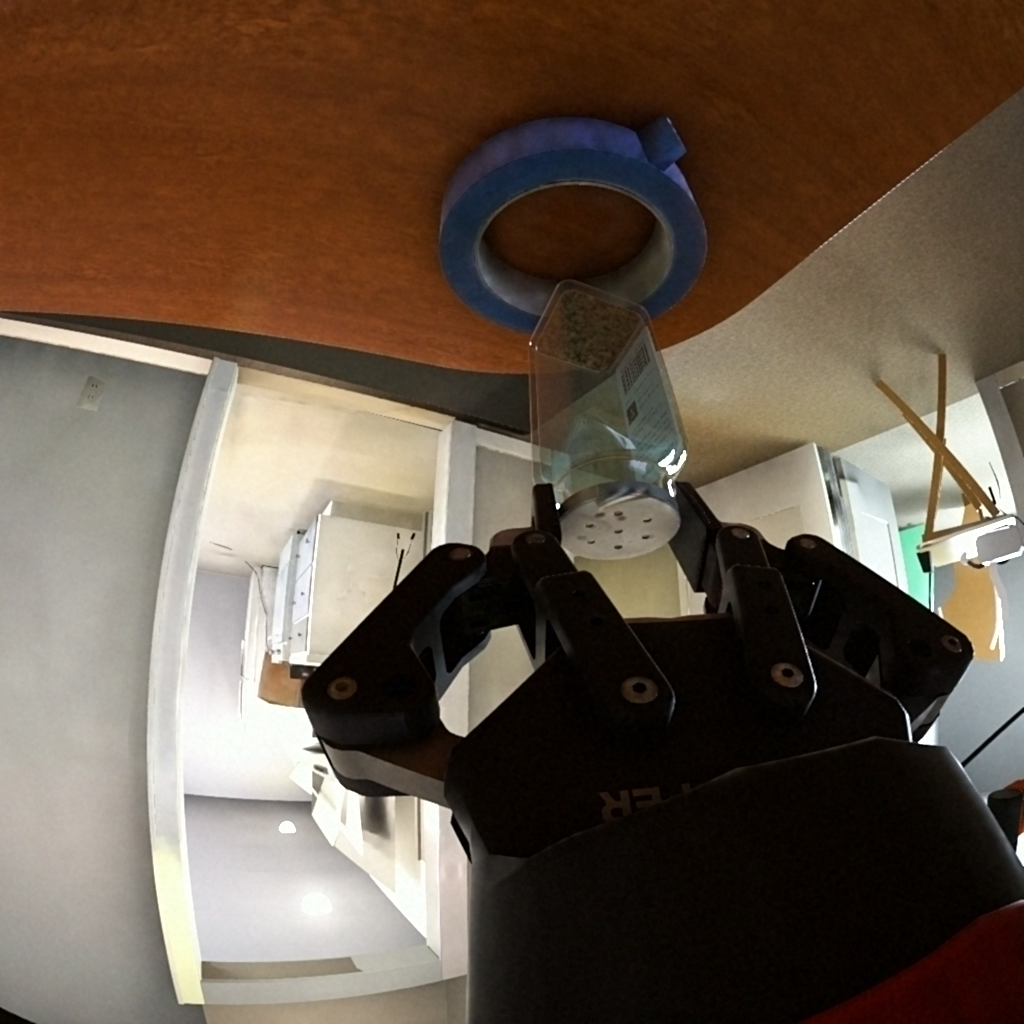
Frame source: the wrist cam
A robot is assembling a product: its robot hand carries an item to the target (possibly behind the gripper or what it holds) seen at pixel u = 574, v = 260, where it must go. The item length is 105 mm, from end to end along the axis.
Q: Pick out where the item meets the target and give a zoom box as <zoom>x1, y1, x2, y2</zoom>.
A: <zoom>310, 30, 900, 620</zoom>
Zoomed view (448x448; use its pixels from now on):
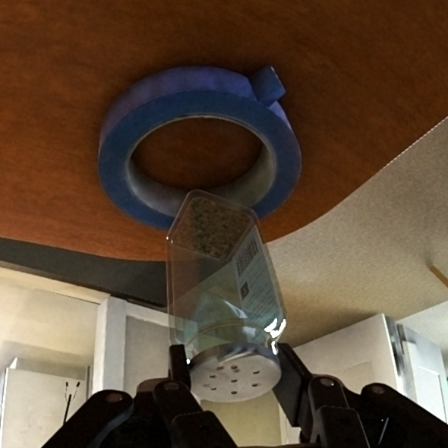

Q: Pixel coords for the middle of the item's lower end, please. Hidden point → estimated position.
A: (209, 224)

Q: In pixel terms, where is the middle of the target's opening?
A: (201, 174)

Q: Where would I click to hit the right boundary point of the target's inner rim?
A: (273, 170)

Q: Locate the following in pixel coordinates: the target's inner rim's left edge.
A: (129, 182)

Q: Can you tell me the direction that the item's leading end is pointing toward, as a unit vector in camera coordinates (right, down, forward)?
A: [0.01, -0.84, 0.55]

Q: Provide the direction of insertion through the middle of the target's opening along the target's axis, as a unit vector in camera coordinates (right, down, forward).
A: [0.00, -0.95, 0.32]

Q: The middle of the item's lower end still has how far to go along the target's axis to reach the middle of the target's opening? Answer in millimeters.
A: 9 mm

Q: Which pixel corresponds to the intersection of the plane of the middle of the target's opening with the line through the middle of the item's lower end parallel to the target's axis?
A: (208, 214)

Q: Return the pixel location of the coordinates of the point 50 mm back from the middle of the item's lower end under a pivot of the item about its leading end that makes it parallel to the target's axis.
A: (216, 298)

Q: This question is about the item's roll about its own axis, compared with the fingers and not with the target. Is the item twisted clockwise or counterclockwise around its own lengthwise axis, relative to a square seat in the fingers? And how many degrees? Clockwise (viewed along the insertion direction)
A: Clockwise, 21 degrees

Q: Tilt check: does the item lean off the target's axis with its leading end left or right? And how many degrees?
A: Left, 2 degrees

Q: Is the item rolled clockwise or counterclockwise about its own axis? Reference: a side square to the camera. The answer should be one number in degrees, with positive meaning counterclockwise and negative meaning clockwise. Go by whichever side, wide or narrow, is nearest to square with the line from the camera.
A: -33

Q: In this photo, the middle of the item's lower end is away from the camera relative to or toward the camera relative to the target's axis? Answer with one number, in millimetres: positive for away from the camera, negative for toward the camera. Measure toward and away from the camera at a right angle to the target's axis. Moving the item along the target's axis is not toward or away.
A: 33

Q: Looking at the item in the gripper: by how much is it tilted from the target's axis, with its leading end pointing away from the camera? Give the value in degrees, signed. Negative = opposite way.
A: 14

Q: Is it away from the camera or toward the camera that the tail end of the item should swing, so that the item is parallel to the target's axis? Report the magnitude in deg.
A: Away, 14 degrees

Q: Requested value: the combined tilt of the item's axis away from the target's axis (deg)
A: 14 degrees
